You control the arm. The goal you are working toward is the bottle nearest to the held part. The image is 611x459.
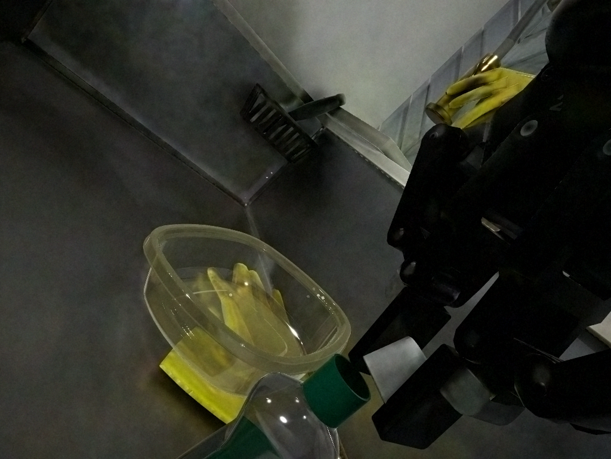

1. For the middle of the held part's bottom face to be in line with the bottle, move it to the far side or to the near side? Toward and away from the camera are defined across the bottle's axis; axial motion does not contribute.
far side
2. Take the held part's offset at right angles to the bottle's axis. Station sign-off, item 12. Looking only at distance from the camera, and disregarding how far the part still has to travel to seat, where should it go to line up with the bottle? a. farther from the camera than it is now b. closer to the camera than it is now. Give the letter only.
a
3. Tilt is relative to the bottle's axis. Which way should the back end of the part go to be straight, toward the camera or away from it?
Toward the camera, by 18°.
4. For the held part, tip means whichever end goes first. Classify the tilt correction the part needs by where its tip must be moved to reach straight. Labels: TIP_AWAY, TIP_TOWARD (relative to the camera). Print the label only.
TIP_AWAY
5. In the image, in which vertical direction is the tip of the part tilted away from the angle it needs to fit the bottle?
Up
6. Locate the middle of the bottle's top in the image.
(352, 376)
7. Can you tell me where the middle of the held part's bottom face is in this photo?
(377, 388)
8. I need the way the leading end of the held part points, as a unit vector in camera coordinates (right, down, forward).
[-0.91, 0.41, -0.02]
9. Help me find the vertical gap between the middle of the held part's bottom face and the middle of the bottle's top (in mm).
6.5
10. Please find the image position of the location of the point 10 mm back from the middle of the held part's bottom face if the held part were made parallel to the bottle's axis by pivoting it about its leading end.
(398, 370)
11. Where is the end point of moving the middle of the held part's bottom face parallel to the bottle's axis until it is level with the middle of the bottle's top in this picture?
(363, 399)
